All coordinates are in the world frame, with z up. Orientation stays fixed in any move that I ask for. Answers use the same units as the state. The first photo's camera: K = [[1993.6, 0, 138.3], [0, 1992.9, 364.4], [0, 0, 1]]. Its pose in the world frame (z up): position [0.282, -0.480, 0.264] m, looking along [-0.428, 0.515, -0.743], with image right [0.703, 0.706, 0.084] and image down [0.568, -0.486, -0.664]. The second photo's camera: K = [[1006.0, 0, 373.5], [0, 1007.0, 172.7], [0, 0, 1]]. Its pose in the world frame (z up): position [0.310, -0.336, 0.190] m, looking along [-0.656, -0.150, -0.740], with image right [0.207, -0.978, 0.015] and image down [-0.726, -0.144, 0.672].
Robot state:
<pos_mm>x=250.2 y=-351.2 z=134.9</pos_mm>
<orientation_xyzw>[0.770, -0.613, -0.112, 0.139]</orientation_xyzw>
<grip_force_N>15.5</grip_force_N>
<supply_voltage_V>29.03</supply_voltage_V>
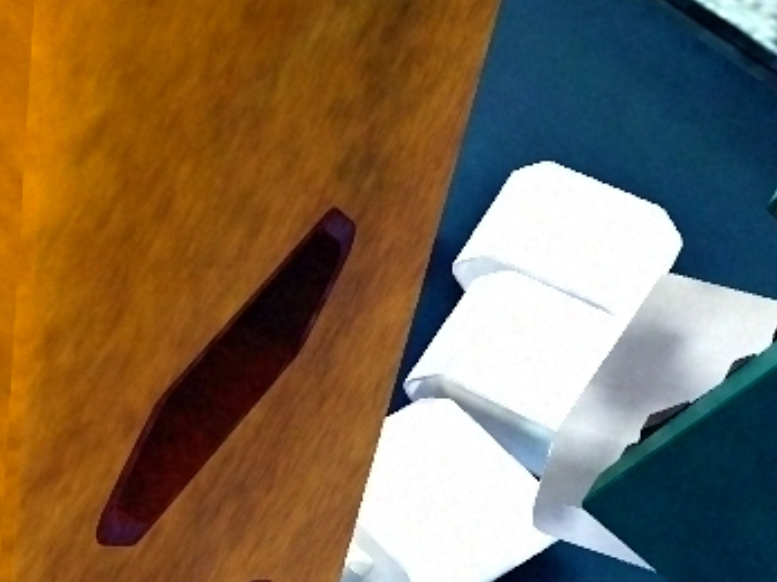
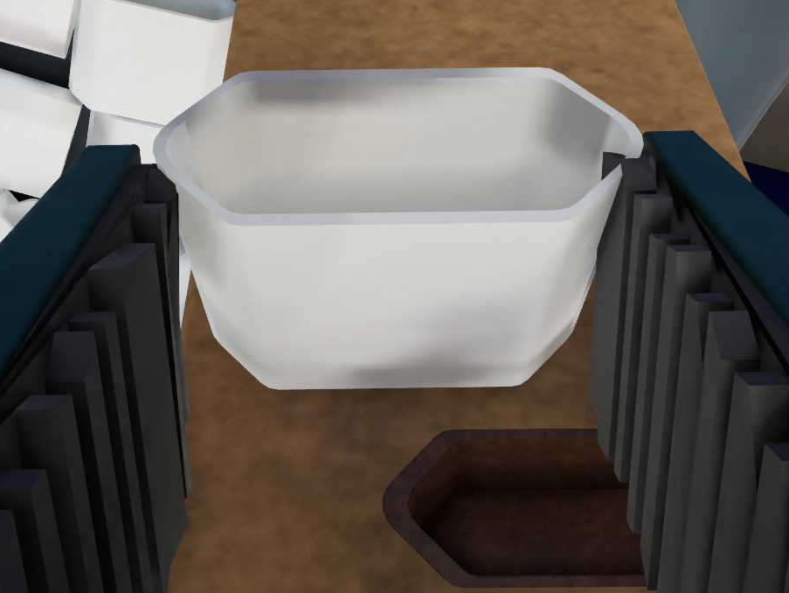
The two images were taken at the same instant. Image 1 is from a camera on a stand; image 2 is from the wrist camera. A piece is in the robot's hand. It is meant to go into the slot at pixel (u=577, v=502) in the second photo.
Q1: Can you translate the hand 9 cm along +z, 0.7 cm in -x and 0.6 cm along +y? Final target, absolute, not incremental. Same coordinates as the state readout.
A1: x=243.2 y=-345.2 z=224.9

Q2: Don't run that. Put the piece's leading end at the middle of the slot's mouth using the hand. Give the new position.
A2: x=226.8 y=-378.2 z=138.1
